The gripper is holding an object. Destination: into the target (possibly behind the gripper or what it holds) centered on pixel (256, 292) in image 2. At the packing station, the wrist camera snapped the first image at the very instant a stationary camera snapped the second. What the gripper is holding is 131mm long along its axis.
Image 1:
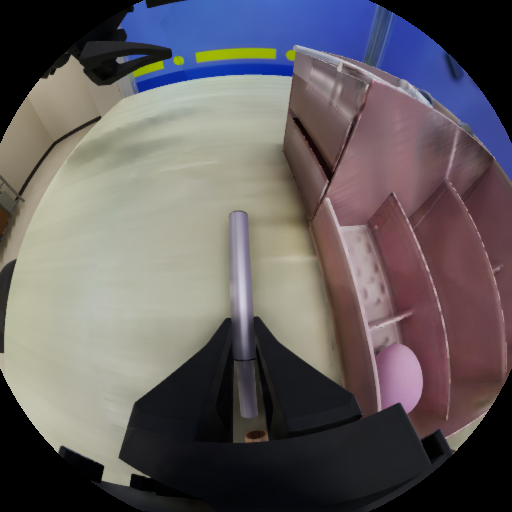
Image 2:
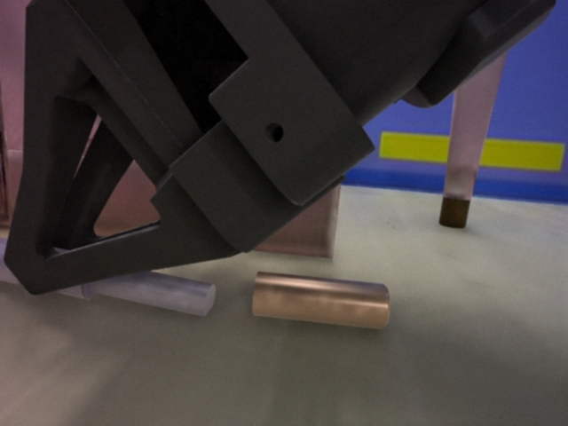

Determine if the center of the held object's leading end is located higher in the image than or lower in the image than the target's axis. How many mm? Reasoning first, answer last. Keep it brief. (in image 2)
Leading end at [209, 300], target at [256, 292]
Gap along the axis ≈ 13.8 mm
Pushed straight in, it lands at [254, 305]
Its miss has a component of 12.4 px toward the bottom of the picture
Scale that way ≈ 3.39 px/mm
Offset = 12.4 / 3.39 = 3.7 mm
Answer: 3.7 mm lower
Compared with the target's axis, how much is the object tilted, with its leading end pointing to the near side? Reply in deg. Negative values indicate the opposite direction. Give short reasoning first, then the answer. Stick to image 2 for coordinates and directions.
Leading end at [209, 300]
30 mm back along its center line: [119, 281]
If it were straight, that would be at [115, 290]
The difference has a component of 1.7 px to the far side
At about 1.61 px/mm, that's 1.7 / 1.61 = 1.1 mm
Its back end leans asin(1.1 / 30) = 2° that way, so its leading end points to the near side
Answer: +2
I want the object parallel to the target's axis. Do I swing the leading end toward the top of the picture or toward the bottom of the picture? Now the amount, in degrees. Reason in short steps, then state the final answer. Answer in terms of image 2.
Leading end at [209, 300]
30 mm back along its center line: [119, 281]
If it were straight, that would be at [115, 290]
The difference has a component of 9.0 px toward the top of the picture
At about 3.32 px/mm, that's 9.0 / 3.32 = 2.7 mm
Its back end leans asin(2.7 / 30) = 5° that way, so its leading end points toward the bottom of the picture
Answer: 5° up
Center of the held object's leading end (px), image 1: [249, 414]
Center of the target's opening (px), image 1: [255, 434]
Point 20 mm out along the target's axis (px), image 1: [251, 407]
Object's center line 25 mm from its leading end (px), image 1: [246, 378]
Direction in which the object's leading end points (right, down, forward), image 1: [0.07, 0.94, -0.34]
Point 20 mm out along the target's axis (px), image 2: [192, 286]
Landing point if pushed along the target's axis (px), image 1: [252, 432]
